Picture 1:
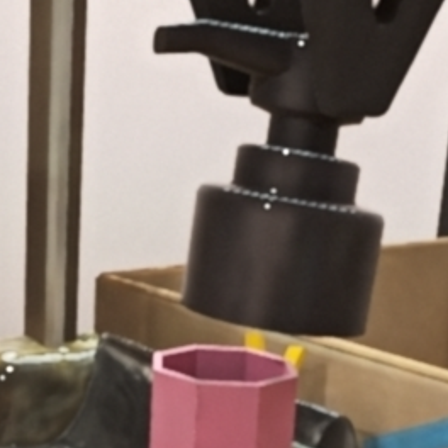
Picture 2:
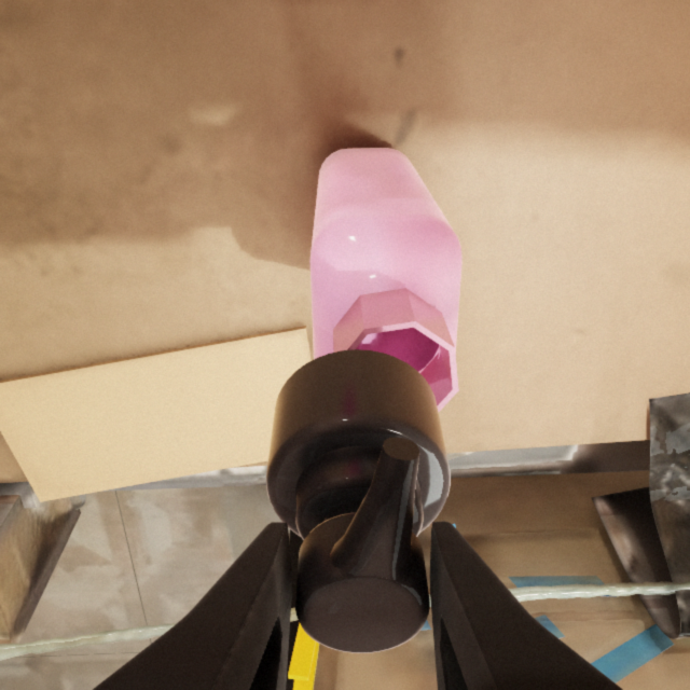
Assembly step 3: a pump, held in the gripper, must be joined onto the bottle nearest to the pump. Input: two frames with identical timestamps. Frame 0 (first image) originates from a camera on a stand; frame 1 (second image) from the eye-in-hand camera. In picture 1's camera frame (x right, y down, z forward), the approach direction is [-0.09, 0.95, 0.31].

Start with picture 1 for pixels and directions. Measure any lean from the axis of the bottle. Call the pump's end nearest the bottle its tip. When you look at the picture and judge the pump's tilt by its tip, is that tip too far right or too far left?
The tip is too far left.
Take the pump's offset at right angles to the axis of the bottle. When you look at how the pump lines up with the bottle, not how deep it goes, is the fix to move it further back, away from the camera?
Yes
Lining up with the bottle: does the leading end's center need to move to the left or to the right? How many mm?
Left, 8.7 mm
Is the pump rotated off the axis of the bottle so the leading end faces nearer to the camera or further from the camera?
Nearer
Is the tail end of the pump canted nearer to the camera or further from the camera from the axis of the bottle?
Further
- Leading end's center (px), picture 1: [273, 315]
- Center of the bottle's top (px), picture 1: [225, 364]
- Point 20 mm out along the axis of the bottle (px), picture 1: [231, 263]
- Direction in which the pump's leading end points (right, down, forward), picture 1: [-0.17, 0.95, 0.25]
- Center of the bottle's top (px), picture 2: [397, 378]
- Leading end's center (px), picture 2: [356, 417]
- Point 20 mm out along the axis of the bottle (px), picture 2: [406, 427]
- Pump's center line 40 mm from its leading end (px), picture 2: [361, 568]
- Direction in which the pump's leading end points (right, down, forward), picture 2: [-0.01, -0.54, 0.84]
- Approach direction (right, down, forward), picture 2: [-0.02, -0.46, 0.89]
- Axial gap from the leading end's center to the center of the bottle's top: 11.7 mm
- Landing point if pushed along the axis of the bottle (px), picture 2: [354, 389]
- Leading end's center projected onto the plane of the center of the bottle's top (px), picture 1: [269, 375]
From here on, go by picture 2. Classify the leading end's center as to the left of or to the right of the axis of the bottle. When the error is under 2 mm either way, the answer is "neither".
Left
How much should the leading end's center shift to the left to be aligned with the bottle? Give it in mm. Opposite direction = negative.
-10.2
